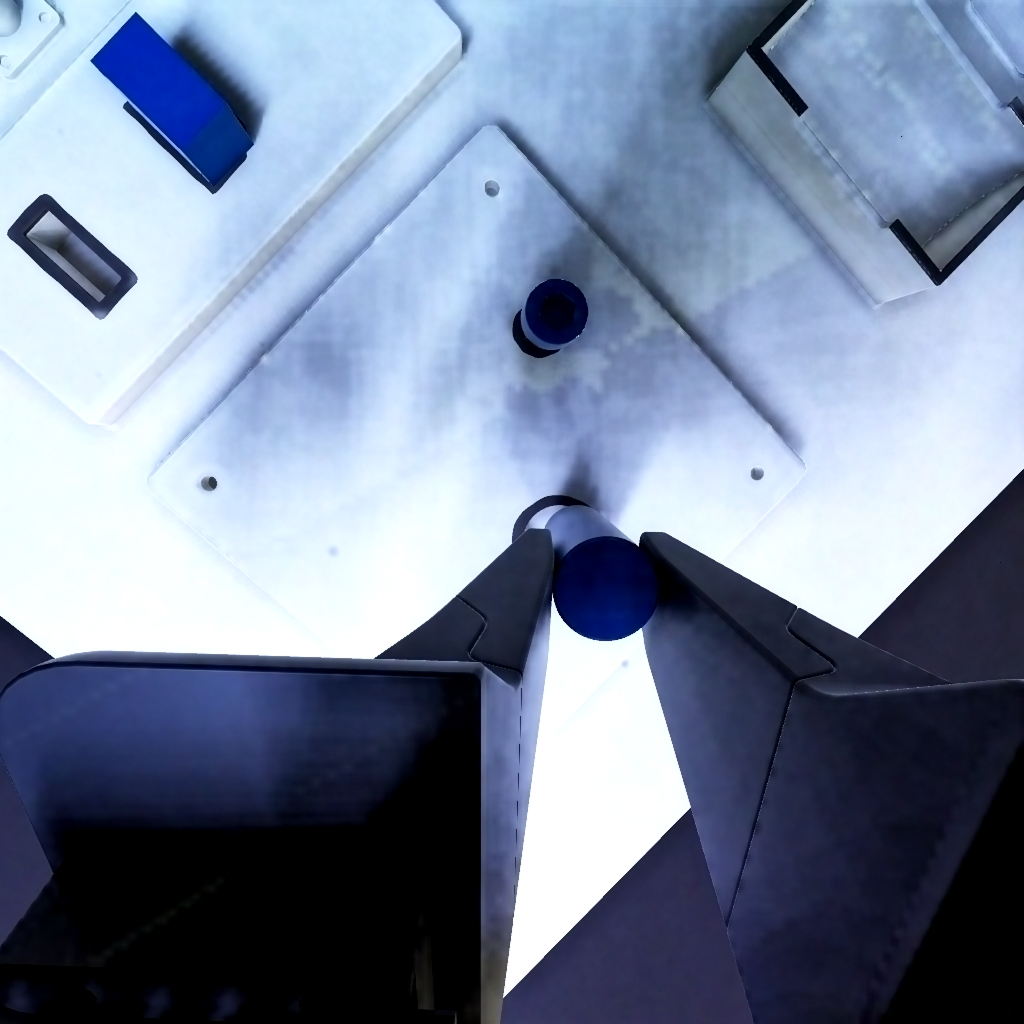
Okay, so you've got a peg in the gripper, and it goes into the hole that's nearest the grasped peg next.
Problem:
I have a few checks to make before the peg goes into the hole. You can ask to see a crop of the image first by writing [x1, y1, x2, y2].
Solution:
[480, 380, 770, 670]
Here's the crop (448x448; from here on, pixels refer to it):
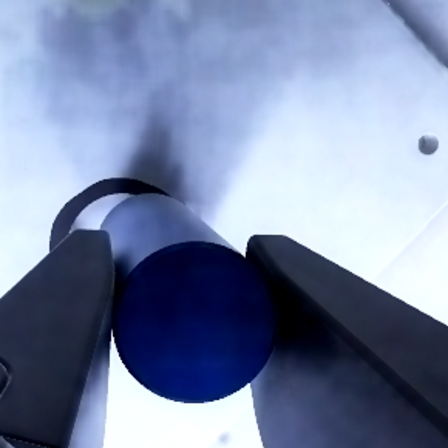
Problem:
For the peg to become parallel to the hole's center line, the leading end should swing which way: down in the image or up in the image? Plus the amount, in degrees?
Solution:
1° up
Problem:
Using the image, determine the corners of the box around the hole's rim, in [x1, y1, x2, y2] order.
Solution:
[66, 193, 175, 302]
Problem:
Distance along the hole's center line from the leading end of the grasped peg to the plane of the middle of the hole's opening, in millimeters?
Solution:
Hard to tell from nearly end-on: probably 2 to 17 mm. A look from the side would settle it.
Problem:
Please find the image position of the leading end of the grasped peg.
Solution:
(149, 246)
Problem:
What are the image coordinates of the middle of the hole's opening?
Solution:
(121, 248)
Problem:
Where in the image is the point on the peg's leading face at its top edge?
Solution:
(150, 192)
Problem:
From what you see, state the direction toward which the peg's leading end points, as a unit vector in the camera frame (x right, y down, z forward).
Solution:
[0.02, -0.10, 0.99]
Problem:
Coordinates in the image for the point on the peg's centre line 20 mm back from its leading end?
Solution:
(162, 269)
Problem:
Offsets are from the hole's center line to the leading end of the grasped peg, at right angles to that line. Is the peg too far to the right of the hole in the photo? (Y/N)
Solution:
Y
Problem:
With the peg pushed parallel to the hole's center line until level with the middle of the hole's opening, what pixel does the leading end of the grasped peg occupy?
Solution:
(142, 241)
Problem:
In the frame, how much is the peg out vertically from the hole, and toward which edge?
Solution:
1 mm, toward the top edge
